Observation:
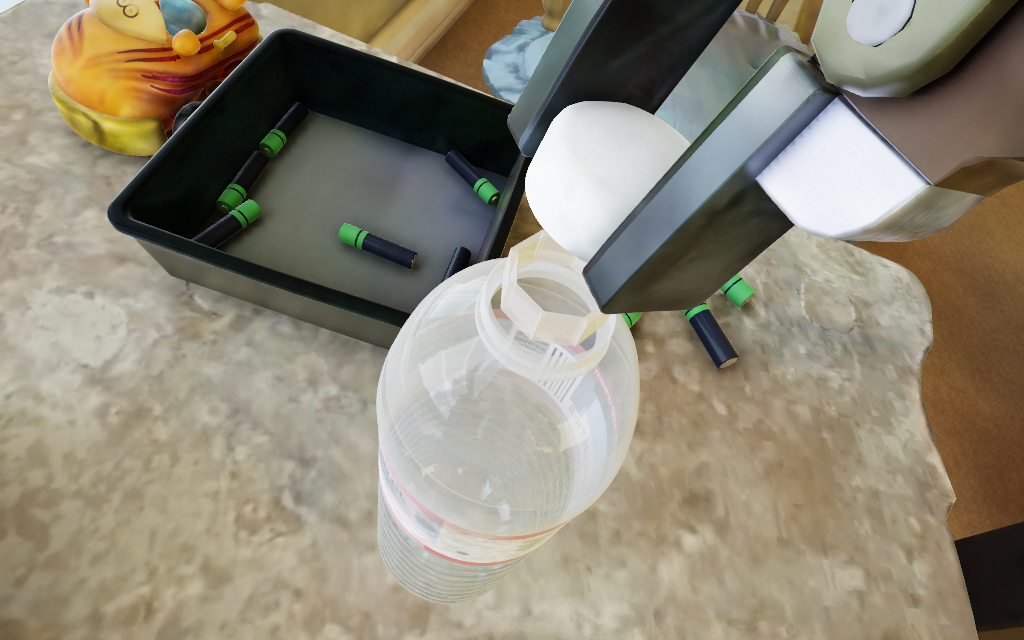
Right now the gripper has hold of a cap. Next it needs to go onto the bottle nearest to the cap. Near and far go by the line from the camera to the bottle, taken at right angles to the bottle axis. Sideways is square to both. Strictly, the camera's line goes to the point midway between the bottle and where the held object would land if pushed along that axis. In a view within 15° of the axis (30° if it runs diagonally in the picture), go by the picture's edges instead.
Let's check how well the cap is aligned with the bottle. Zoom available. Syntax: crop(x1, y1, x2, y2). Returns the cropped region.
crop(470, 80, 760, 370)
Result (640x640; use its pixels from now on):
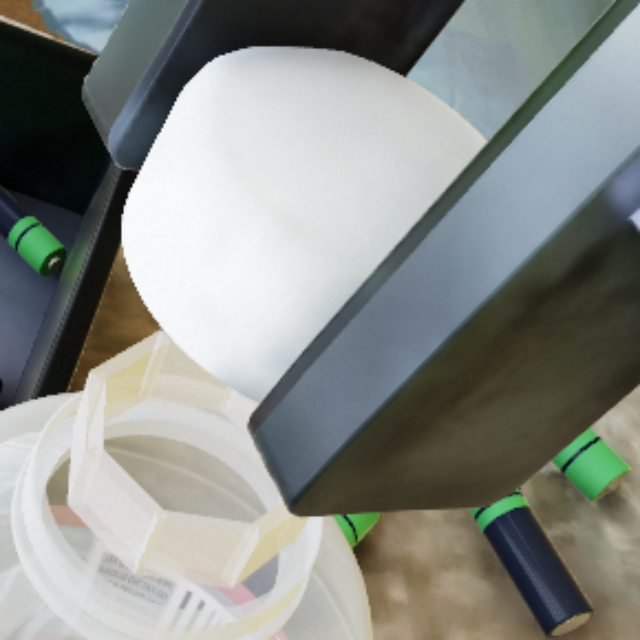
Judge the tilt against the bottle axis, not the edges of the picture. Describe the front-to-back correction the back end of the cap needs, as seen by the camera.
Leaning toward the camera
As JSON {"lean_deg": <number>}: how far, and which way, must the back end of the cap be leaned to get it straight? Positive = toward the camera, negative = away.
{"lean_deg": 4}
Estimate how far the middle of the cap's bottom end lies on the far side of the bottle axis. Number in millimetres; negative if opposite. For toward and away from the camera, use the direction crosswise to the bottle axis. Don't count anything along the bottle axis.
+1
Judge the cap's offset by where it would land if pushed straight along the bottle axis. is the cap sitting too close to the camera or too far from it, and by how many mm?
too far from the camera, 1 mm
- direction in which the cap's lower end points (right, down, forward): [-0.32, 0.54, 0.78]
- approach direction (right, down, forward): [-0.20, 0.54, 0.82]
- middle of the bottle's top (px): [206, 430]
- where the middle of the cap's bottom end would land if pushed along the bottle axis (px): [227, 429]
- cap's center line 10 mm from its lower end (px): [365, 175]
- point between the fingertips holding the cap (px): [280, 296]
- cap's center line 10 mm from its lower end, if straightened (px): [347, 174]
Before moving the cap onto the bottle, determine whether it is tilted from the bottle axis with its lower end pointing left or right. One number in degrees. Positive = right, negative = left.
-6
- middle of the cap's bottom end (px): [297, 281]
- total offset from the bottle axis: 2 mm
